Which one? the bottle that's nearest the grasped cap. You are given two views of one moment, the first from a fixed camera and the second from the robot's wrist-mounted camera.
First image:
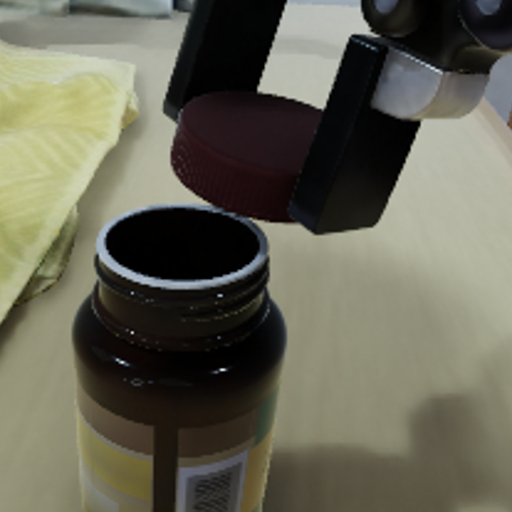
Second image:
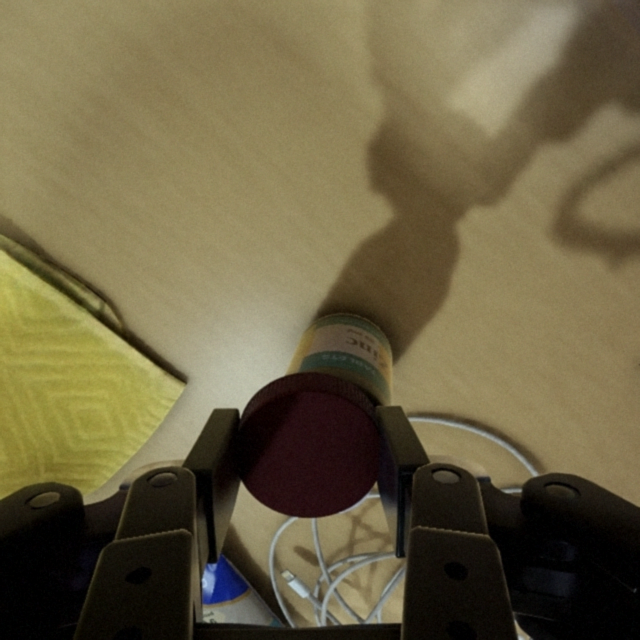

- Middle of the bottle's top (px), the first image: (182, 240)
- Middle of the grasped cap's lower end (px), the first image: (263, 172)
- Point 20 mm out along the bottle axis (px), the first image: (185, 149)
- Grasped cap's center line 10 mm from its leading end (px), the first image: (273, 130)
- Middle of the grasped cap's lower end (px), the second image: (309, 436)
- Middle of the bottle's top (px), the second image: (320, 473)
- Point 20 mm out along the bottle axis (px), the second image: (310, 522)
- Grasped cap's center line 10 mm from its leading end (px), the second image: (309, 457)
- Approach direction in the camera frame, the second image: [0.14, -0.38, 0.91]
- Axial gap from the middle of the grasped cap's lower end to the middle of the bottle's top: 9.5 mm
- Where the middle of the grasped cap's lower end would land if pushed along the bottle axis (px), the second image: (314, 417)
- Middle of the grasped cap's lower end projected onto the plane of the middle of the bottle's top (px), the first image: (260, 211)
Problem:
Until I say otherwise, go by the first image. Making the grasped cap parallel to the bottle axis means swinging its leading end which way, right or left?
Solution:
Right
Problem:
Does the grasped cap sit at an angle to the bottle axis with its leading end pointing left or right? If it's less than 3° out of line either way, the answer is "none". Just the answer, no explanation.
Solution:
Left
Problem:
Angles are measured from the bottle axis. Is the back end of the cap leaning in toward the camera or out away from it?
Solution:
toward
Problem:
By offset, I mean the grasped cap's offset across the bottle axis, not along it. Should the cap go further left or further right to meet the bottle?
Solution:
left
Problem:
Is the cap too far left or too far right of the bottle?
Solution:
right
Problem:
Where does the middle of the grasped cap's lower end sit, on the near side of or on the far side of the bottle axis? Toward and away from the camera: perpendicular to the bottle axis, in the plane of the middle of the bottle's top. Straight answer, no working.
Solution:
Far side
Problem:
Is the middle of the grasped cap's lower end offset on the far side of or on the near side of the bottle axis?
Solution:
Far side
